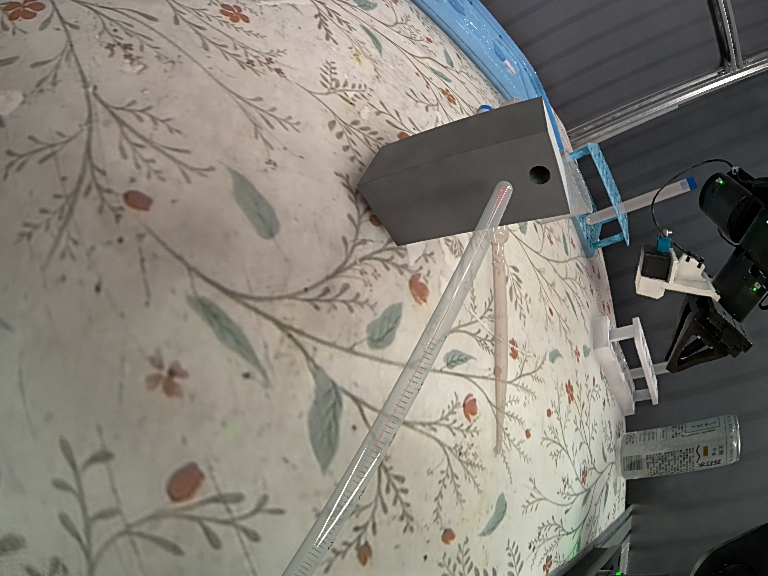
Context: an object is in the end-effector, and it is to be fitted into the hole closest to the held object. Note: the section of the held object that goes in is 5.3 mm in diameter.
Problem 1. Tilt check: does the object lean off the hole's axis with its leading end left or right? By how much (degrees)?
right, 13.2°
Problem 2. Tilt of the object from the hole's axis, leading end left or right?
right
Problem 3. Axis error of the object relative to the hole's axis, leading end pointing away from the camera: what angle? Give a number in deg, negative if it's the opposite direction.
-5.9
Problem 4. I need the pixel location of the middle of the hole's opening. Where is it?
(539, 175)
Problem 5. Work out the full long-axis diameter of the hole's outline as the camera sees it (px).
22 px
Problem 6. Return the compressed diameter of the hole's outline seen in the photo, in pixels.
19 px
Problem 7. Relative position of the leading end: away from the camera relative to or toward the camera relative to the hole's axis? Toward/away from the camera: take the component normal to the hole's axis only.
away
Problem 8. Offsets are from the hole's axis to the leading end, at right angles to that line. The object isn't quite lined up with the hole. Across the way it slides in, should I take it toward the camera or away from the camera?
toward
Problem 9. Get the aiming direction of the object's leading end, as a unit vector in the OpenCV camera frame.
[0.48, -0.78, 0.41]
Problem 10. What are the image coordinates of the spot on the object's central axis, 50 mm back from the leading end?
(442, 320)
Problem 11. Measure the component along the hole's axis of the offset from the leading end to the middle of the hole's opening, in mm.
3 mm
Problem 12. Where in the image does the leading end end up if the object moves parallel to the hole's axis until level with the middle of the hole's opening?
(506, 178)
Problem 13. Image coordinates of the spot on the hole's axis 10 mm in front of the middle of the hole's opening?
(540, 193)
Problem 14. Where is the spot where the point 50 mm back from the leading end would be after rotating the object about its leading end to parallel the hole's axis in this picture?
(490, 317)
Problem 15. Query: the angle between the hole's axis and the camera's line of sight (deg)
31.6°
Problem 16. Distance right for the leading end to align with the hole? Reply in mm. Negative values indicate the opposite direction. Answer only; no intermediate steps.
10
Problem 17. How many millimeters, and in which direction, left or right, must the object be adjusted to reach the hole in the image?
10 mm, right
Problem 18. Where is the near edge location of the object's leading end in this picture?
(505, 178)
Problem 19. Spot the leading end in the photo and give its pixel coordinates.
(506, 184)
